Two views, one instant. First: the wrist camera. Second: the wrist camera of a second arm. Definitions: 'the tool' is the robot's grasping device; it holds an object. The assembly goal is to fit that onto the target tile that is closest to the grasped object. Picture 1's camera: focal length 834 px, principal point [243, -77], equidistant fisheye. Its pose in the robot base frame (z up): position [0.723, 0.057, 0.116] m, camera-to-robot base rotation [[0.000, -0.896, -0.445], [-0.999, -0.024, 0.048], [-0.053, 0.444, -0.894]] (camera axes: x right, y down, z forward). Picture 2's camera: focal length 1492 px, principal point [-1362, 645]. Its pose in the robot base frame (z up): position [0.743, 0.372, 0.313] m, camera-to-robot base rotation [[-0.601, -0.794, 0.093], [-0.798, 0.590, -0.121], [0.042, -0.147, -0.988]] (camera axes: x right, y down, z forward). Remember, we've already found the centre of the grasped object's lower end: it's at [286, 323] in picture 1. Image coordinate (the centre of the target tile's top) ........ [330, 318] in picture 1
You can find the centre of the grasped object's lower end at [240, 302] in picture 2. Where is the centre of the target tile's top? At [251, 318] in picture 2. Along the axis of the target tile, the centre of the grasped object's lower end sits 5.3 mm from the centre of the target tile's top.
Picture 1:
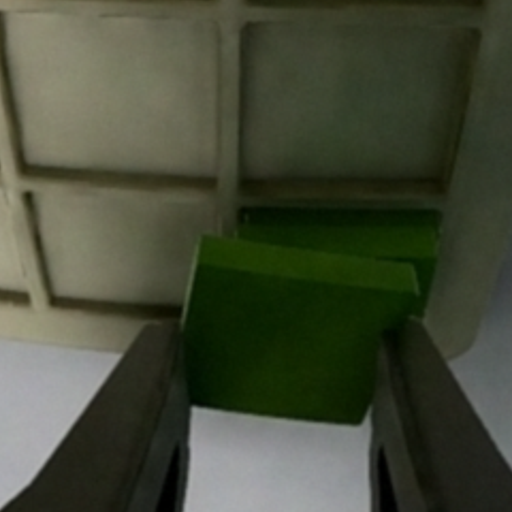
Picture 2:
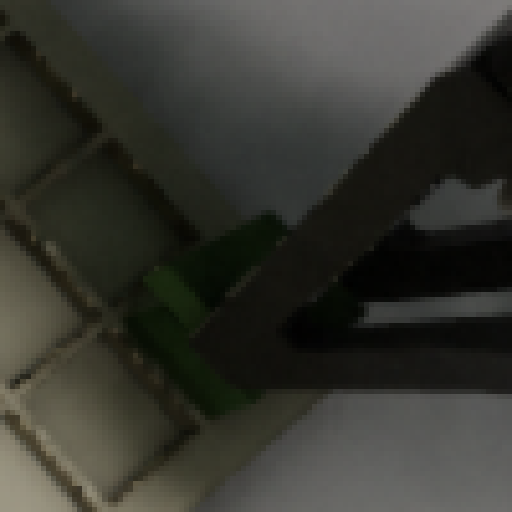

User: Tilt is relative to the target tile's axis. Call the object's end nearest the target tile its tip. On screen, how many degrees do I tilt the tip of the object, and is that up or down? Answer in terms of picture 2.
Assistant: 8.4°, up
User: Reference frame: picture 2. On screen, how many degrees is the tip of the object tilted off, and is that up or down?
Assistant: 8.4°, down
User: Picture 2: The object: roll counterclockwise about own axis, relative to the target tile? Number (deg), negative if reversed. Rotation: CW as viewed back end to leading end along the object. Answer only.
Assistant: -10.0
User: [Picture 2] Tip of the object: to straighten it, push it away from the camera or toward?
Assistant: Toward
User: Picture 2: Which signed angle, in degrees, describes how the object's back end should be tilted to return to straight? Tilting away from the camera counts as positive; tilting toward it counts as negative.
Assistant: +2.0°
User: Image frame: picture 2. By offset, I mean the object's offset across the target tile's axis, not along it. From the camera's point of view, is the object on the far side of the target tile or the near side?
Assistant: The near side
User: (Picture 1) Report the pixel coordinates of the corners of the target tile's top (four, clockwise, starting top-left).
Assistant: [232, 254], [440, 256], [412, 368], [234, 366]
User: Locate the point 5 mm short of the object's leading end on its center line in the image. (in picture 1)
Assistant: [286, 353]
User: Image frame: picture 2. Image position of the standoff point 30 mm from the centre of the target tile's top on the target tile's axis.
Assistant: [442, 256]
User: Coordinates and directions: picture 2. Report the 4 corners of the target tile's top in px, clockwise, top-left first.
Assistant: [161, 304], [248, 232], [340, 332], [253, 406]
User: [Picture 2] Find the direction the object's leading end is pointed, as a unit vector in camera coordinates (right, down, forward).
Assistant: [0.04, 0.27, 0.96]
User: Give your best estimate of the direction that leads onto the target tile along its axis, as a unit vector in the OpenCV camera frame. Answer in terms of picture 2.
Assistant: [-0.04, 0.15, 0.99]
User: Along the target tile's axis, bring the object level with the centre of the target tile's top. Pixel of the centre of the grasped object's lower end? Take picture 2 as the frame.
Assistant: [210, 312]
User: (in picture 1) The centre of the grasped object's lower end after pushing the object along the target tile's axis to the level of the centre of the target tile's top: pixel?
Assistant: [286, 291]
